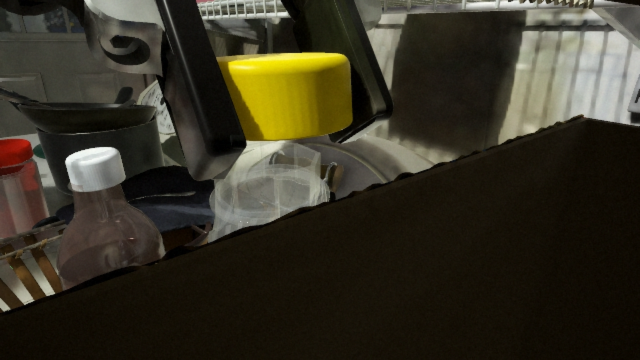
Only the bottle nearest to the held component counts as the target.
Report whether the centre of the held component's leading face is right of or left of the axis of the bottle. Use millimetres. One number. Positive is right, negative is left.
3.3
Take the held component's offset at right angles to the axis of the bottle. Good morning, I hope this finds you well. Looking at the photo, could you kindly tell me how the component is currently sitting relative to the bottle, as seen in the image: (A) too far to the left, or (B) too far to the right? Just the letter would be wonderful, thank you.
B
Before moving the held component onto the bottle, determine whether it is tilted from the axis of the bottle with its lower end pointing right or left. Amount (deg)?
right, 2.2°
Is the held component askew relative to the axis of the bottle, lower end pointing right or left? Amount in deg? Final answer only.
right, 2.2°
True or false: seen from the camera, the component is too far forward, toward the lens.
True
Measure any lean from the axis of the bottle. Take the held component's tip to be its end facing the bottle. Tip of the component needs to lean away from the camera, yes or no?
Yes
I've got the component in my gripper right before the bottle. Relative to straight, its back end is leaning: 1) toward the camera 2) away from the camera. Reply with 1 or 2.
2
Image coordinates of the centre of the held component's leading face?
[279, 123]
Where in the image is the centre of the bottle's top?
[268, 156]
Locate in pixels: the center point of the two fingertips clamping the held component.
[299, 149]
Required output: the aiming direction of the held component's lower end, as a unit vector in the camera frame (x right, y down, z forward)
[0.04, 0.93, 0.35]
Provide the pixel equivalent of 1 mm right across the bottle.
3.6
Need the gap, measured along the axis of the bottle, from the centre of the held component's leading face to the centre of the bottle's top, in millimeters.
11.8 mm
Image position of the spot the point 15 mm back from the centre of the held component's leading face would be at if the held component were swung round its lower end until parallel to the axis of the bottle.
[277, 60]
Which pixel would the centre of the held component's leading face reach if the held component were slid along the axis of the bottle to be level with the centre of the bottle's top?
[281, 168]
